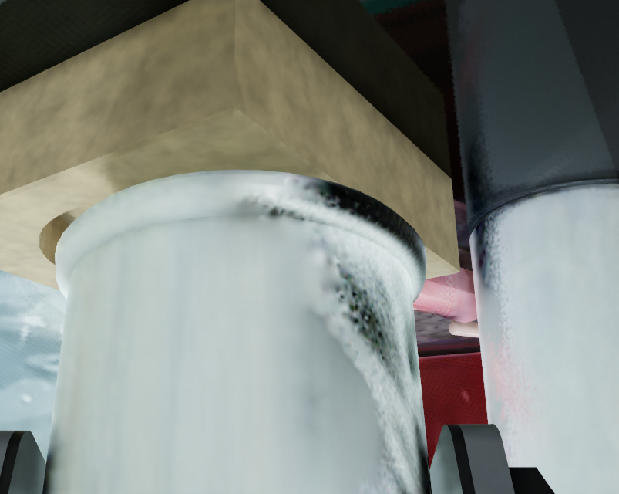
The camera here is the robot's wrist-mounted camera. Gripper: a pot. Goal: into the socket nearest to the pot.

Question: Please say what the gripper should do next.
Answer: Swing the pot's rear end 7° away from the viewer, pivoting on its leading end. Move the pot 12.5 mm to the left and 44.0 mm away from the viewer. Then push it straight in.
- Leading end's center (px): [239, 264]
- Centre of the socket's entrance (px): [178, 253]
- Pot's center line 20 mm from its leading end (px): [238, 371]
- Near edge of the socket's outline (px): [175, 194]
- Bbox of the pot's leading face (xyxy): [59, 165, 423, 331]
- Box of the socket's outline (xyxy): [39, 195, 317, 294]
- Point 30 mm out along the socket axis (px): [173, 377]
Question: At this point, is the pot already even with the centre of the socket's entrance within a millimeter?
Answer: No
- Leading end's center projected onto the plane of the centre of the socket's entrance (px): [240, 171]
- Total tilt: 7°
